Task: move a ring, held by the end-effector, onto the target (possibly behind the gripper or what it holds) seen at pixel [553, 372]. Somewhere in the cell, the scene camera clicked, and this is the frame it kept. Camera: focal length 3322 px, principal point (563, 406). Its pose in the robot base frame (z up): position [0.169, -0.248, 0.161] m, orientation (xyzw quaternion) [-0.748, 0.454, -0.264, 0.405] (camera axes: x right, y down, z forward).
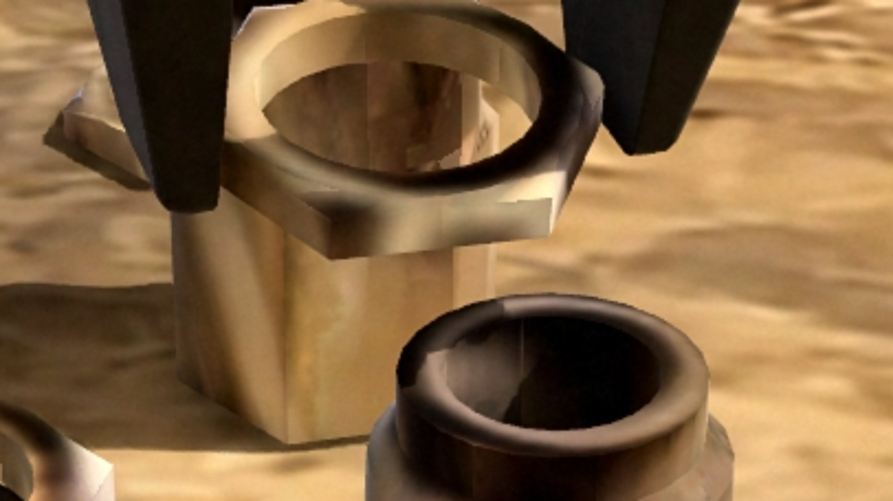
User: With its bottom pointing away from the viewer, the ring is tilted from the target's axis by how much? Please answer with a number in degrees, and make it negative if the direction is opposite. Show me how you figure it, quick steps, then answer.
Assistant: If it were straight, the ring would be seen about 62° from end-on
It's seen about 55° from end-on
Its top leans 62 - 55 = 7° toward the viewer, so its bottom points away from the viewer
Answer: 7
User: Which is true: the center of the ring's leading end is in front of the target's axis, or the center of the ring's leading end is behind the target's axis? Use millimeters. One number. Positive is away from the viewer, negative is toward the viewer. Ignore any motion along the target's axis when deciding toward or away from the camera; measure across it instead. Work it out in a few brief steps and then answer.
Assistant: Bottom at (396, 138), target at (553, 372)
Gap along the axis ≈ 12.9 mm
Pushed straight on, it lands at (396, 302)
Its miss has a component of 66.9 px away from the viewer
Scale that way ≈ 7.52 px/mm
Offset = 66.9 / 7.52 = 8.9 mm
Answer: 8.9
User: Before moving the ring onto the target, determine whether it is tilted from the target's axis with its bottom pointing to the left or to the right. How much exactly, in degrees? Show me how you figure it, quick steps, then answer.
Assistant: Bottom at (396, 138)
10 mm back along its center line: (401, 13)
If it were straight, that would be at (396, 4)
The difference has a component of 5.9 px to the right
At about 15.23 px/mm, that's 5.9 / 15.23 = 0.4 mm
Its top leans asin(0.4 / 10) = 2° that way, so its bottom points to the left
Answer: Left, 2°
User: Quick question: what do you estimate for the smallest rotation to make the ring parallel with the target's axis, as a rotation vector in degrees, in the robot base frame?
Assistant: [-5, 5, 0]
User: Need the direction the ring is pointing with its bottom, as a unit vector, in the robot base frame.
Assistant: [0.09, 0.09, -0.99]
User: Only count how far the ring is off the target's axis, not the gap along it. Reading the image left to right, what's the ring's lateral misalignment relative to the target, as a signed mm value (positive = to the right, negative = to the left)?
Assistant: -10.8 mm
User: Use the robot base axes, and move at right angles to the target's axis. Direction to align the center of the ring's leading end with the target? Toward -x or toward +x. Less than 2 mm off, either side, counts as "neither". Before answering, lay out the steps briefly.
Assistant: Move to the right ≈ 10.8 mm, along [0.46, -0.89, 0.00]
Move away from the viewer ≈ -8.9 mm, along [0.89, 0.46, 0.00]
x: 10.8 × 0.46 + -8.9 × 0.89 = -3.0 mm
Answer: -x
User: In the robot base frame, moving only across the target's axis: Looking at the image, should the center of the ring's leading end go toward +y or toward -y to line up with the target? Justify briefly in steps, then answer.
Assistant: Move to the right ≈ 10.8 mm, along [0.46, -0.89, 0.00]
Move away from the viewer ≈ -8.9 mm, along [0.89, 0.46, 0.00]
y: 10.8 × -0.89 + -8.9 × 0.46 = -13.7 mm
Answer: -y
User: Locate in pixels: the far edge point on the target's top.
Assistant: (551, 292)
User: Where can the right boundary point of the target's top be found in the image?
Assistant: (711, 374)
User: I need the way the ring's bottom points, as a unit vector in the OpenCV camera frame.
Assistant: [-0.07, 0.77, 0.63]
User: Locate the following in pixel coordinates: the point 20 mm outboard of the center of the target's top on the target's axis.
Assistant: (561, 107)
